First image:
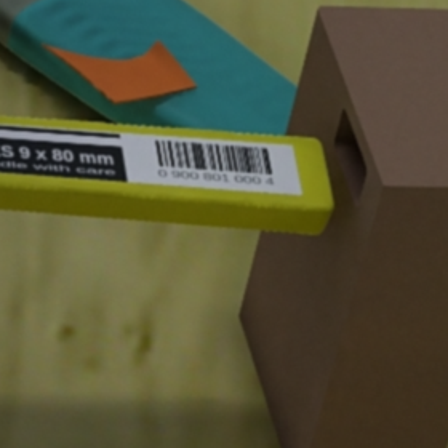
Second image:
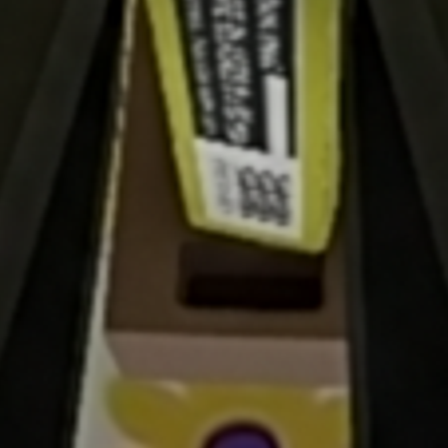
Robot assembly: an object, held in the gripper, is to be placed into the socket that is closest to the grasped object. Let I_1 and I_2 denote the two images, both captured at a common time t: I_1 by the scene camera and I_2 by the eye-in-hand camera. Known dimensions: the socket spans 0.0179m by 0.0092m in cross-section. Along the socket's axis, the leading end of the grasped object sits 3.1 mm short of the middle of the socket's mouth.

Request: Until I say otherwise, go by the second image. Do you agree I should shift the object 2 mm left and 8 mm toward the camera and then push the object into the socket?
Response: Not yet. Swing the object's back end 4° away from the camera, pivoting on its leading end. Roll it 11° counterclockwise, as seen from its back end. Then make that move, and guide it straight in.
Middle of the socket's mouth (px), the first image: [350, 157]
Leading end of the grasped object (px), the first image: [322, 186]
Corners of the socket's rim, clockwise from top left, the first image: [343, 105], [367, 170], [356, 210], [333, 145]
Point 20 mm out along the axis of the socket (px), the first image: [241, 156]
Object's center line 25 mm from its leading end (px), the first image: [188, 176]
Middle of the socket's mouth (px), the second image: [250, 276]
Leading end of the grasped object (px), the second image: [263, 211]
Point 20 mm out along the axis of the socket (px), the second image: [244, 226]
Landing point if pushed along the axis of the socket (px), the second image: [263, 219]
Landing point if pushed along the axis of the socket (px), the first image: [339, 187]
